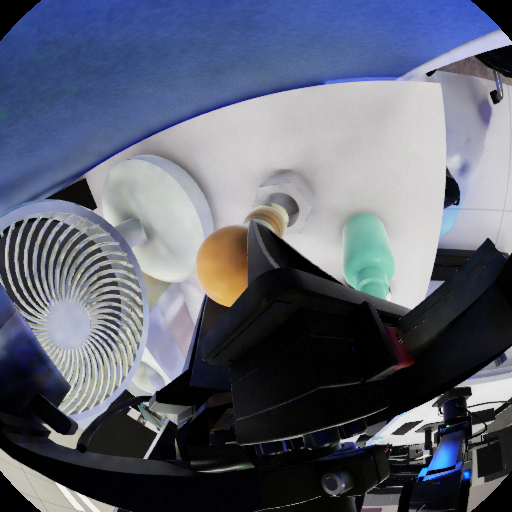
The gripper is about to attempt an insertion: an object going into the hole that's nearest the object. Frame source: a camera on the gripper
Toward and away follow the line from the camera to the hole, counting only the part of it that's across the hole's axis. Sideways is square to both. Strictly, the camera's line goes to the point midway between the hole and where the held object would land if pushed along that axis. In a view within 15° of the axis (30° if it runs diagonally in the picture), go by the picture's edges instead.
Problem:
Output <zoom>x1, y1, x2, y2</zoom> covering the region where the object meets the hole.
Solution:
<zoom>190, 170, 360, 340</zoom>
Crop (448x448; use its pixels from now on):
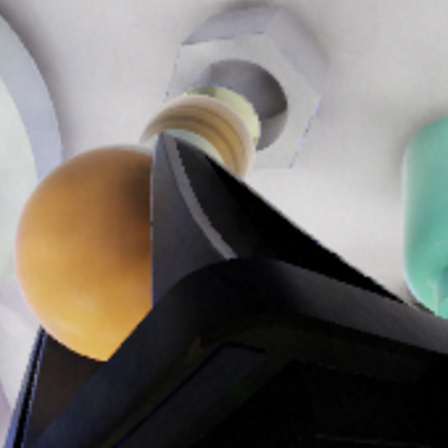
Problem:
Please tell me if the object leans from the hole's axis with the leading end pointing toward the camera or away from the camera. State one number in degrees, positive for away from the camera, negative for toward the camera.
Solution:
+7
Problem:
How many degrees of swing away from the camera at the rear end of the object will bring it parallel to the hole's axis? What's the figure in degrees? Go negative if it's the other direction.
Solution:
+7
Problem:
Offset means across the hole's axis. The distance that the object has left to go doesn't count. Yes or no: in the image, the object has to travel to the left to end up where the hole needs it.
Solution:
No
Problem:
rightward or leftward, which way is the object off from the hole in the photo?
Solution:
leftward
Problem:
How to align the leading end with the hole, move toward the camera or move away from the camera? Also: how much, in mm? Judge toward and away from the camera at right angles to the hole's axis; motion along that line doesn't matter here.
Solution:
5 mm toward
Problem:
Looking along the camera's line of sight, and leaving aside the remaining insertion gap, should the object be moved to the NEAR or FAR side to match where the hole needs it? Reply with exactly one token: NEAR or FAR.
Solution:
NEAR
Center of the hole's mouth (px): (237, 107)
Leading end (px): (213, 128)
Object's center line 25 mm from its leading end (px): (194, 155)
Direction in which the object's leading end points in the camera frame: [0.29, -0.45, 0.85]
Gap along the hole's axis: 12 mm
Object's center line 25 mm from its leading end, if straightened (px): (191, 164)
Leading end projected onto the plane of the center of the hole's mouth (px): (223, 113)
